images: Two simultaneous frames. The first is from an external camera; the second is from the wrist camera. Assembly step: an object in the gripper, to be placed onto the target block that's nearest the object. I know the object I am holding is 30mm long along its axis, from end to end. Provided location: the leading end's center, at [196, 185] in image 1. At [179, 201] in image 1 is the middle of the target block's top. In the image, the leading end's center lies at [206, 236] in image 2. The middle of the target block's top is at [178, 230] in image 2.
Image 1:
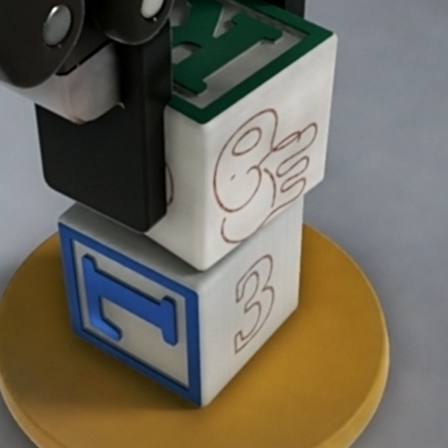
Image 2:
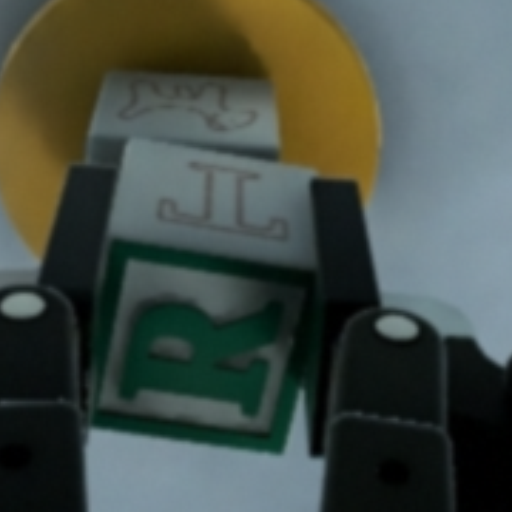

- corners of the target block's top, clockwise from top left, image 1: [52, 217], [160, 123], [307, 185], [200, 293]
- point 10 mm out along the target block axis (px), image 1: [177, 156]
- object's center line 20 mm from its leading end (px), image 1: [196, 92]
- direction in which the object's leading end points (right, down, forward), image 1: [0.13, 0.73, 0.67]
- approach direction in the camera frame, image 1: [0.15, 0.74, 0.65]
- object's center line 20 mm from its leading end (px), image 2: [202, 307]
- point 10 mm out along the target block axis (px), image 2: [175, 262]
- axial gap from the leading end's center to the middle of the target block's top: 0.6 mm
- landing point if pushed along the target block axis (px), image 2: [206, 234]
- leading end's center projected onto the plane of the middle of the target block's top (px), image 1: [196, 187]

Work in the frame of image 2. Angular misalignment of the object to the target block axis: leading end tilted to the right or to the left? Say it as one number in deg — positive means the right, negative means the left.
0

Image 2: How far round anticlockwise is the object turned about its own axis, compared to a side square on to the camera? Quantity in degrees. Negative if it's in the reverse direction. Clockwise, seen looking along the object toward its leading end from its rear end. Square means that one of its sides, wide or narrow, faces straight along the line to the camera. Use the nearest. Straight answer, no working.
-8

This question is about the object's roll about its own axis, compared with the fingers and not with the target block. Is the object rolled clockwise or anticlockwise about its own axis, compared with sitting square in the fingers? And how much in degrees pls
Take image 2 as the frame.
clockwise, 7°

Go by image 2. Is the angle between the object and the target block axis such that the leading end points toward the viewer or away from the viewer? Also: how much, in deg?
toward, 2°

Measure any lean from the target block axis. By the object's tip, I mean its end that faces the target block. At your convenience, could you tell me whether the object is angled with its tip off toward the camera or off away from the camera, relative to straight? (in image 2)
Toward

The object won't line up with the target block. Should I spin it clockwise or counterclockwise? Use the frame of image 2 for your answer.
Spin it 7° counterclockwise.

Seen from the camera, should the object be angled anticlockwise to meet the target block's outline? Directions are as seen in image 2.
Yes

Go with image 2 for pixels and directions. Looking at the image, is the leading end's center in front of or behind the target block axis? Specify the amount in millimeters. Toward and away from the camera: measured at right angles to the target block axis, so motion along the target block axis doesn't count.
behind, 0.4 mm

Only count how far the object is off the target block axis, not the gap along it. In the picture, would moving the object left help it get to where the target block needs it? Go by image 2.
Yes

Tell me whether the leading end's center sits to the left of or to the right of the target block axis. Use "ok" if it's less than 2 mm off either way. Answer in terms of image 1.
right
